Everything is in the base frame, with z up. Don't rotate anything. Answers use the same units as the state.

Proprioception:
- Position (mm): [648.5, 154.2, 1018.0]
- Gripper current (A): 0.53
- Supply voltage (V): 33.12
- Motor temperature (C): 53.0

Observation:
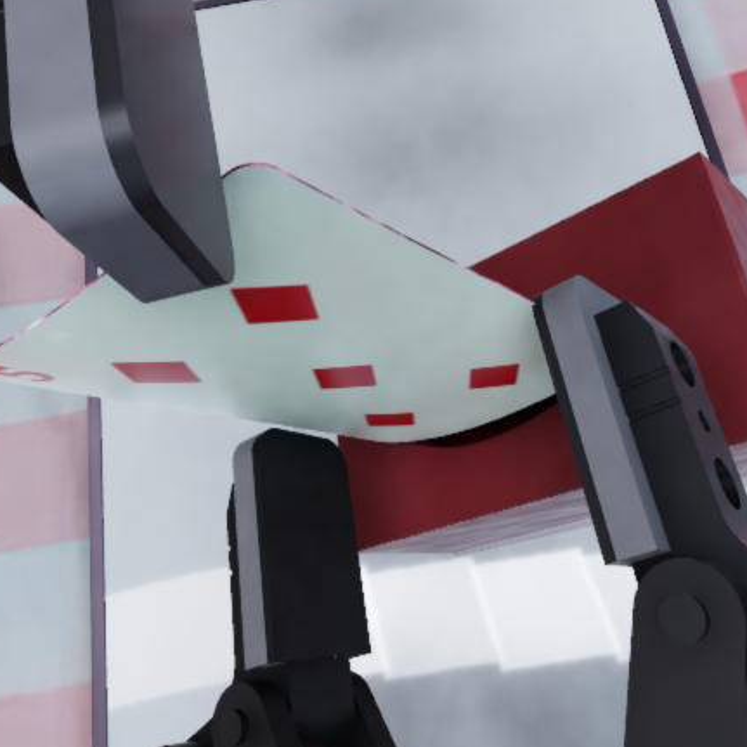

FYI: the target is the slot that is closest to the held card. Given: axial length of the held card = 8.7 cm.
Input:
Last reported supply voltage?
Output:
33.12 V
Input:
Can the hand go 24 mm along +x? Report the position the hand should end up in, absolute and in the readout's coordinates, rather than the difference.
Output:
[672.5, 154.2, 1018.0]
